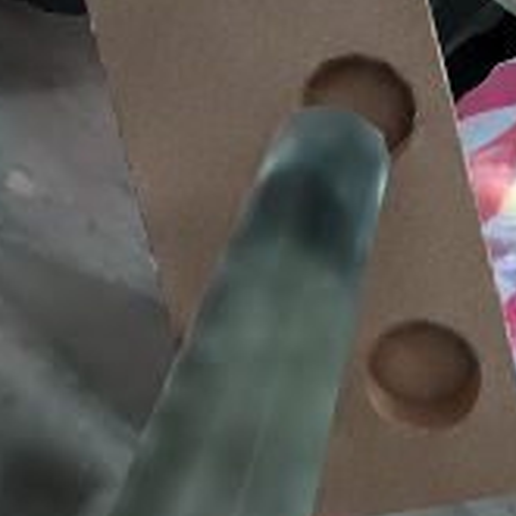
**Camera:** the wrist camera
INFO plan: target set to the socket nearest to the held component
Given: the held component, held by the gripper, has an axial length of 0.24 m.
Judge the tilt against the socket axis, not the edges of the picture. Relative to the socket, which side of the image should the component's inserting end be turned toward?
Left

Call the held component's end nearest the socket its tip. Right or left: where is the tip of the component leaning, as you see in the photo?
right

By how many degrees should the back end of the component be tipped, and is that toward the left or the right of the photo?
8°, toward the right.

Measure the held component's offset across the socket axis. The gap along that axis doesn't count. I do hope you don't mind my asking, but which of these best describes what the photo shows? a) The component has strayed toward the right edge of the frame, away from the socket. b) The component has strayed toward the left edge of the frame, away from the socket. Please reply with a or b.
b

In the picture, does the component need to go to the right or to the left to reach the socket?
It needs to go to the right.

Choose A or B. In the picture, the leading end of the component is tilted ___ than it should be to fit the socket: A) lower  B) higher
B
